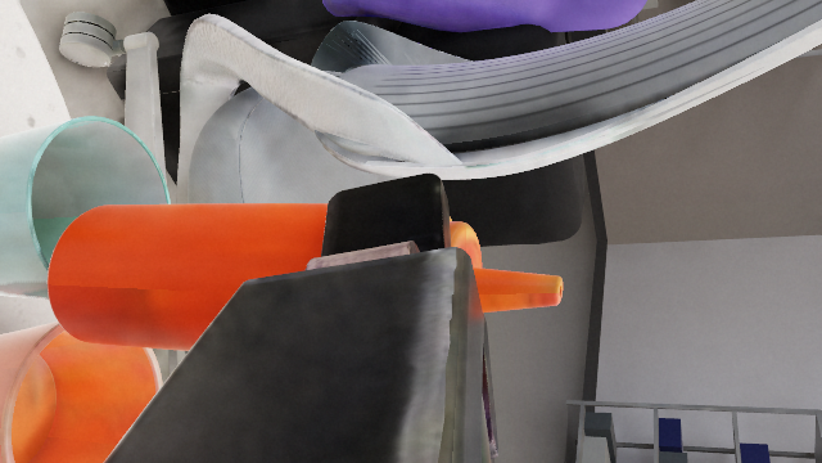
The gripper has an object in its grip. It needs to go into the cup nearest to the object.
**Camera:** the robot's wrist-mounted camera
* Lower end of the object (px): (103, 273)
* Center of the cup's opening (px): (108, 211)
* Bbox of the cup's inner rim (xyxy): [30, 121, 169, 300]
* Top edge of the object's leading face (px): (106, 203)
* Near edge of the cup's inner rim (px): (30, 212)
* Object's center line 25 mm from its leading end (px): (185, 284)
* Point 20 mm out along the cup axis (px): (171, 205)
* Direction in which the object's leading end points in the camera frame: [-0.92, -0.08, 0.38]
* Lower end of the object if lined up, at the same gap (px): (118, 210)
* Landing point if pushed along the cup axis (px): (93, 273)
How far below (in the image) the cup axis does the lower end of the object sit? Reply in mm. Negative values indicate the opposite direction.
+15.4
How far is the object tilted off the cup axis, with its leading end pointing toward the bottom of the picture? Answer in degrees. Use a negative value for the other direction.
-8
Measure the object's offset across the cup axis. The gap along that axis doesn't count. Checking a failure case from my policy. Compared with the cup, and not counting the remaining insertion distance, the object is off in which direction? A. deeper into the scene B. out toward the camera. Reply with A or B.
B
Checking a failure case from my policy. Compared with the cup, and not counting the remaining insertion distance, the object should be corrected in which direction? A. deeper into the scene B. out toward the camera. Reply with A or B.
A
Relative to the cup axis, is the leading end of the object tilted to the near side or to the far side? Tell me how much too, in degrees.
1° to the far side
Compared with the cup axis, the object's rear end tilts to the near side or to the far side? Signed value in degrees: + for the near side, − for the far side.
+1
